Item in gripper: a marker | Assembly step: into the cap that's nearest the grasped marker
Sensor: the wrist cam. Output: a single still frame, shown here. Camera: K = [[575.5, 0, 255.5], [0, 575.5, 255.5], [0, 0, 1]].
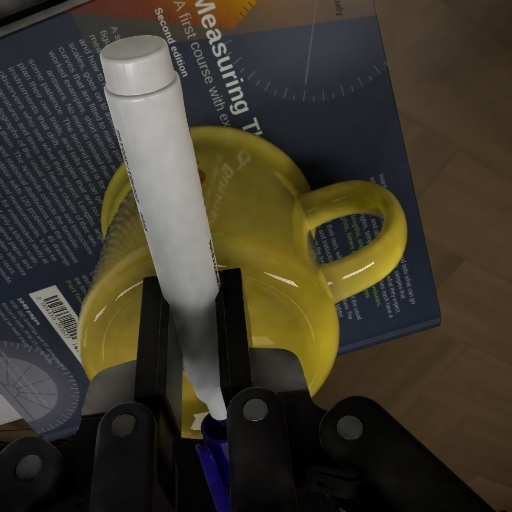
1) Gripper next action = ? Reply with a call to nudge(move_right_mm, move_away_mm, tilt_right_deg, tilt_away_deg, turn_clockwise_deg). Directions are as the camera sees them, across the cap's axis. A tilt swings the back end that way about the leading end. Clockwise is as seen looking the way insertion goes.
nudge(-0.4, 7.0, 0, 7, 0)
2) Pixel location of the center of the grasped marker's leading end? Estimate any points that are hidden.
x=224, y=424
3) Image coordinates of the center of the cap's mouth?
x=223, y=424
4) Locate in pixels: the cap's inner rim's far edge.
x=219, y=409
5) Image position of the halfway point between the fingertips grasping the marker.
x=197, y=294
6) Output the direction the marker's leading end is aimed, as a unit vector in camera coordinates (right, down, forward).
[0.10, 0.76, 0.64]
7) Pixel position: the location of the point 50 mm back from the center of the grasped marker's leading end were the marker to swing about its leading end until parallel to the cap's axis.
x=194, y=300
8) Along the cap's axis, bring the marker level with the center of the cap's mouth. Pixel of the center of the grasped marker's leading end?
x=228, y=439
